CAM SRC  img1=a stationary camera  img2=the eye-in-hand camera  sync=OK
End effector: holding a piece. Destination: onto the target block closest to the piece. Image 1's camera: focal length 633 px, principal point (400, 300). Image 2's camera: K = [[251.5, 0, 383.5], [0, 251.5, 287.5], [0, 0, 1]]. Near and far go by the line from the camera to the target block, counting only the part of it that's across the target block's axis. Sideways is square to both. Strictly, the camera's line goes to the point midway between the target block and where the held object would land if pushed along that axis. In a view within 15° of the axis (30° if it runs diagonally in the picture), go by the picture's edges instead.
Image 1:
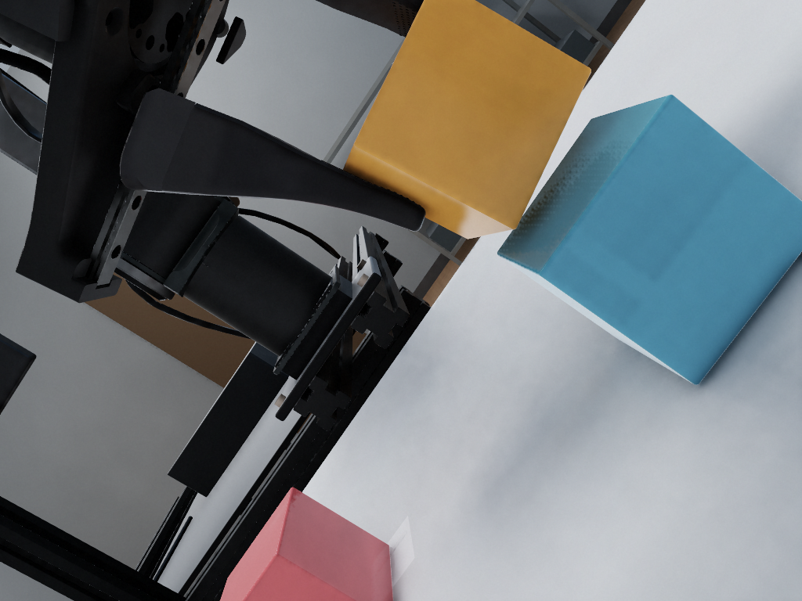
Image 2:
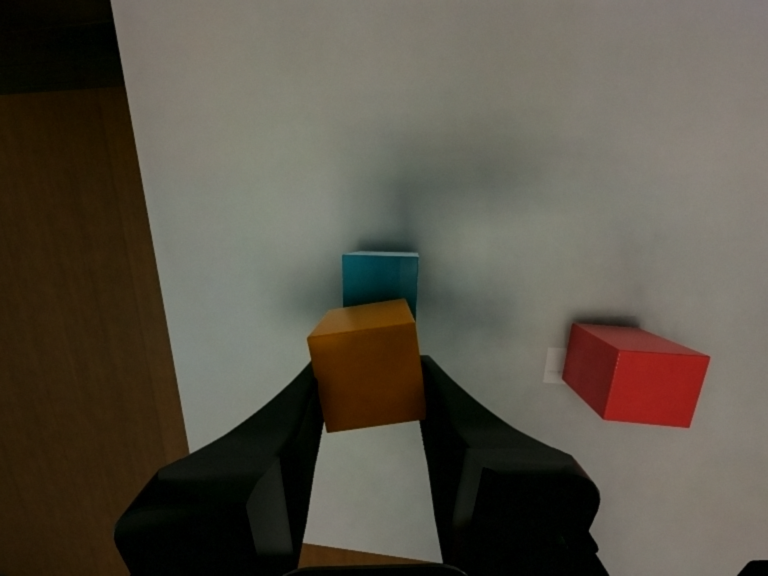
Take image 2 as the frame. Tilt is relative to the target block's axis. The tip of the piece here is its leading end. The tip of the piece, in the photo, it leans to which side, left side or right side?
left

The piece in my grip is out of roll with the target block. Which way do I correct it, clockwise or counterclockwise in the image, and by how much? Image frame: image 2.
Clockwise, by 9°.

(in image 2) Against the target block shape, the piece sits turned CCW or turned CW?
CCW

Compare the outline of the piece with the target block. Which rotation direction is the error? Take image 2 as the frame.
Counterclockwise

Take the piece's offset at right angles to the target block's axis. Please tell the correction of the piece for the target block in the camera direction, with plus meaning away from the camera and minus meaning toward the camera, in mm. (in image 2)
-22.7 mm

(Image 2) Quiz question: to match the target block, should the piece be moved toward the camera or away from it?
Toward it

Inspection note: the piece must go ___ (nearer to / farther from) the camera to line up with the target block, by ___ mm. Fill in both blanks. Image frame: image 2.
Nearer to, 22.7 mm

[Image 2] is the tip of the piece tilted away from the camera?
yes

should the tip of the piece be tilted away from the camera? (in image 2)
no

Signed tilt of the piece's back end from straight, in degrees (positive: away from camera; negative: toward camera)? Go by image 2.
-4°

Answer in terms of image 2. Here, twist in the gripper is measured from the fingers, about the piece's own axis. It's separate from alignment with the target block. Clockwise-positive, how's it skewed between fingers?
-10°

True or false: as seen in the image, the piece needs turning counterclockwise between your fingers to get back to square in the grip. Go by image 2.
False
